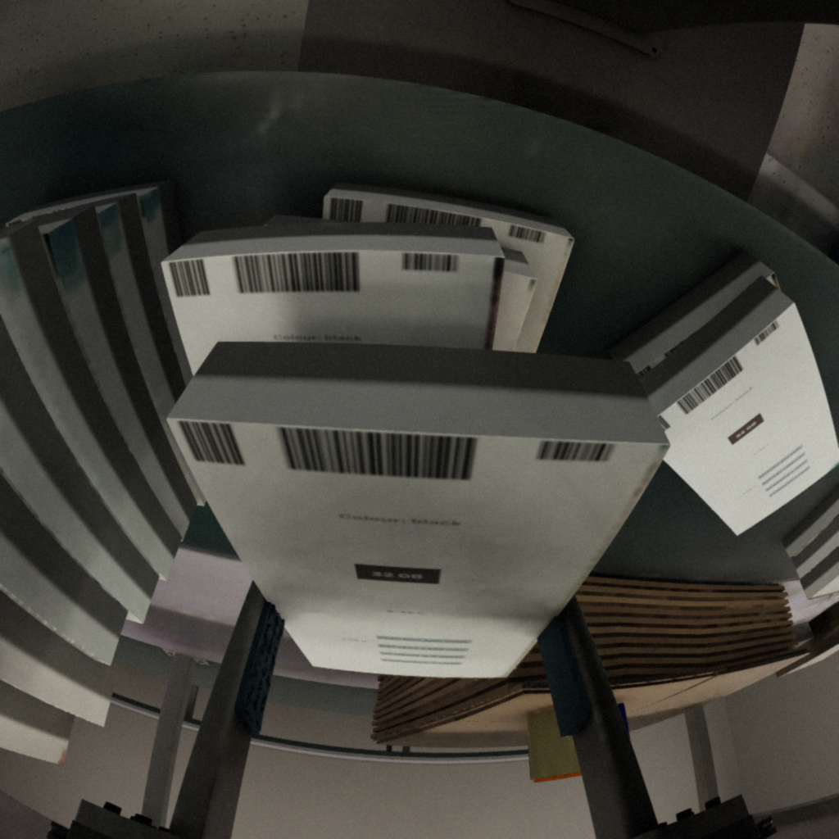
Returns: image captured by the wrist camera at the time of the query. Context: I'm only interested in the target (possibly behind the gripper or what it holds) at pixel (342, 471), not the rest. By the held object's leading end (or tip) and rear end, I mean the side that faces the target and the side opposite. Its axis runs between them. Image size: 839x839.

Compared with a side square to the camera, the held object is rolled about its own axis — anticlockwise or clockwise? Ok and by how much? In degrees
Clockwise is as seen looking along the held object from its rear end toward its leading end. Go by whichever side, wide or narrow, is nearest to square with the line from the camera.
Anticlockwise, 0.8°

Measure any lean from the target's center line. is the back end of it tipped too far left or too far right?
left

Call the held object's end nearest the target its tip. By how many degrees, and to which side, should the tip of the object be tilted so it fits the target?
1.7° to the left

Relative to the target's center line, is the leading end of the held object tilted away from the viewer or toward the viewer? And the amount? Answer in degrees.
Toward, 1.0°

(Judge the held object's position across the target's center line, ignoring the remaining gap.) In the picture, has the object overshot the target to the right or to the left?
It has overshot to the right.

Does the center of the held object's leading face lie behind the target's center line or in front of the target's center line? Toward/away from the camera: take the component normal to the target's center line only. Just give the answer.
Behind
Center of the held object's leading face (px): (414, 548)
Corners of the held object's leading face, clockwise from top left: (216, 341), (630, 361), (504, 630), (320, 619)
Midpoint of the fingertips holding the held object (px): (411, 592)
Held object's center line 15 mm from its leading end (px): (412, 590)
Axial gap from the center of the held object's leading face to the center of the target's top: 23 mm
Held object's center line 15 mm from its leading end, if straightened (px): (413, 590)
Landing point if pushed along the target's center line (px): (416, 493)
